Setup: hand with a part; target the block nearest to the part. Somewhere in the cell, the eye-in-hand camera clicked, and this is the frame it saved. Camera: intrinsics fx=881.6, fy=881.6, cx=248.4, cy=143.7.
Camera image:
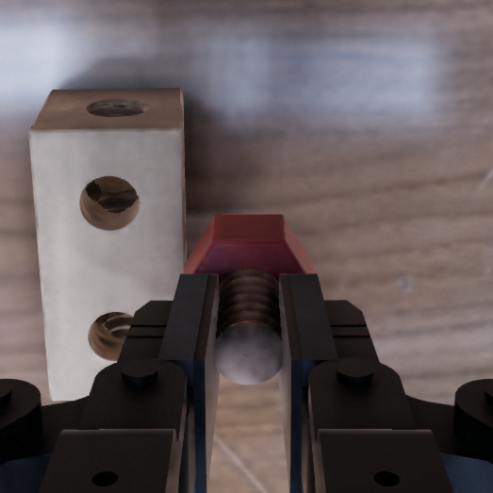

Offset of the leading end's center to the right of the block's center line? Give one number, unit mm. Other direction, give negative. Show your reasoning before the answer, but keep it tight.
Leading end at [249, 263], block at [113, 272]
Gap along the axis ≈ 2.2 mm
Pushed straight on, it lands at [248, 258]
Its miss has a component of 135.2 px right
Scale that way ≈ 4.94 px/mm
Offset = 135.2 / 4.94 = 27.4 mm
=> +27.4

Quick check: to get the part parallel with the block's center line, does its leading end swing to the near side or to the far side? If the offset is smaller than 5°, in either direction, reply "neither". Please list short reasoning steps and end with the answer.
If it were straight, the part would be seen about 27° from end-on
It's seen about 28° from end-on
Its tail end leans 28 - 27 = 1° to the far side, so its leading end points to the near side
=> neither

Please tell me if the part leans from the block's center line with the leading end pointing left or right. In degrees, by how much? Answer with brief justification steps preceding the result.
Leading end at [249, 263]
30 mm back along its center line: [248, 348]
If it were straight, that would be at [262, 343]
The difference has a component of 13.1 px left
At about 5.88 px/mm, that's 13.1 / 5.88 = 2.2 mm
Its tail end leans asin(2.2 / 30) = 4° that way, so its leading end points right
=> Right, 4°

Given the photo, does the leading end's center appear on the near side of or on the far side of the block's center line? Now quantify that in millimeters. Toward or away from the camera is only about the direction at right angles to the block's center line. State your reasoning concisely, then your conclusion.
Leading end at [249, 263], block at [113, 272]
Gap along the axis ≈ 2.2 mm
Pushed straight on, it lands at [248, 258]
Its miss has a component of 12.1 px to the near side
Scale that way ≈ 4.44 px/mm
Offset = 12.1 / 4.44 = 2.7 mm
=> Near side, 2.7 mm

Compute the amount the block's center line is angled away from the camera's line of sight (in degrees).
27°

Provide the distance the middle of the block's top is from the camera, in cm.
18.2 cm
